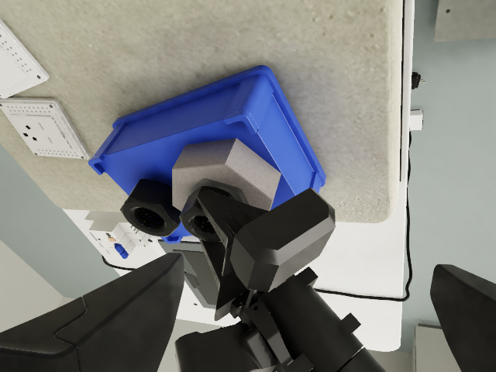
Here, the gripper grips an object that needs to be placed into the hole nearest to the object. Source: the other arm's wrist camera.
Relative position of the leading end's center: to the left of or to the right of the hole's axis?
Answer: Left
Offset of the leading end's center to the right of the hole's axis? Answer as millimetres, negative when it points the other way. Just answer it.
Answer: -3.4
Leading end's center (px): (215, 202)
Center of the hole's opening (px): (219, 203)
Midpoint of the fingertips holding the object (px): (201, 210)
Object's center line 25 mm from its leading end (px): (206, 225)
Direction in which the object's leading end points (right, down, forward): [0.24, -0.72, 0.65]
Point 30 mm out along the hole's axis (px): (207, 231)
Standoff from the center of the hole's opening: 0.8 mm
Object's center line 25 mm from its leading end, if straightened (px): (205, 225)
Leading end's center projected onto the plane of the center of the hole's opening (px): (215, 201)
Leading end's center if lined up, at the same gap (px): (219, 204)
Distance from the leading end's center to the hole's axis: 3.4 mm
